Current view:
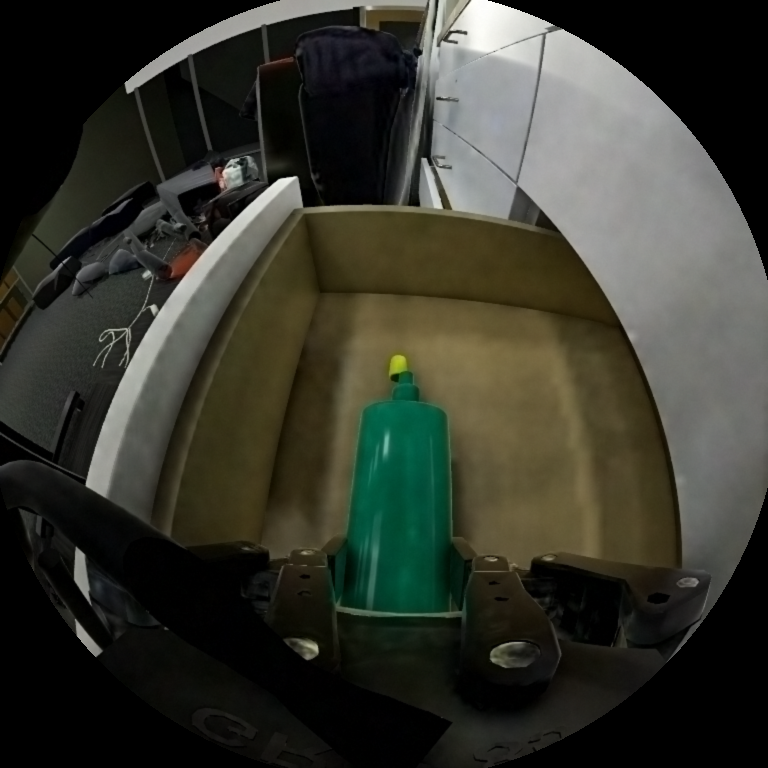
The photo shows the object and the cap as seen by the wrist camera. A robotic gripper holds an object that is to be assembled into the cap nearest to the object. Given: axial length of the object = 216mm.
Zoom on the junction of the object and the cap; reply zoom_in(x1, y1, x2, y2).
zoom_in(340, 340, 440, 440)
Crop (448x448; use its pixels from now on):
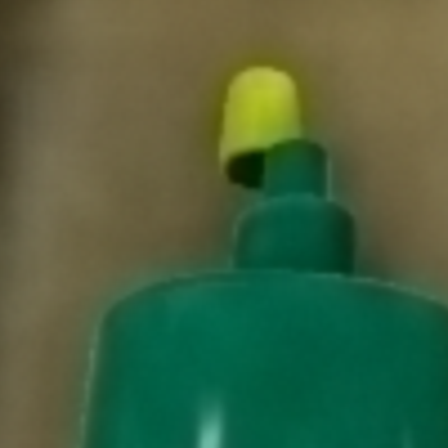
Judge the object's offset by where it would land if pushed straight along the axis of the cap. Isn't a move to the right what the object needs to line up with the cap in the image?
No
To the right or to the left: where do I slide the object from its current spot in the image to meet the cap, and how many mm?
To the left, 4.8 mm
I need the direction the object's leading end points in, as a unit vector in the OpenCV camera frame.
[0.06, -0.80, 0.60]
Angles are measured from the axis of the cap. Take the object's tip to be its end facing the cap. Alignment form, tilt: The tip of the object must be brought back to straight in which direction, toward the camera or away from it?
The tip must be brought back 6.9° toward the camera.
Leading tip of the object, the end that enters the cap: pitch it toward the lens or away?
Toward the lens
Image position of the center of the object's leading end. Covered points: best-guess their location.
(296, 159)
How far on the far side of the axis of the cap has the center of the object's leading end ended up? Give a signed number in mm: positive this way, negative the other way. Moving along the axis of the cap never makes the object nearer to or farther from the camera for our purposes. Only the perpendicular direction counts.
-8.3
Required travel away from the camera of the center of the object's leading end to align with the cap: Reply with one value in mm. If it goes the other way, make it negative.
+8.3
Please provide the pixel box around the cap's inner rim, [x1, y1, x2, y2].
[226, 152, 295, 188]
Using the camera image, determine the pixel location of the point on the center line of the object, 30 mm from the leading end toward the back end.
(292, 356)
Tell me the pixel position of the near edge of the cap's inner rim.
(260, 152)
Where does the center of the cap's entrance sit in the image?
(261, 171)
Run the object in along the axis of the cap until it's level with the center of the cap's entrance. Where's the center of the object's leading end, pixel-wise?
(296, 139)
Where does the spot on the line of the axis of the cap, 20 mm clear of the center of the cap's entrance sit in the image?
(257, 300)
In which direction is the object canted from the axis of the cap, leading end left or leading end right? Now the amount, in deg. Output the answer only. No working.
Right, 0.7 degrees
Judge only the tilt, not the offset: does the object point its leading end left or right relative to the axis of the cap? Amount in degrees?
Right, 0.7 degrees
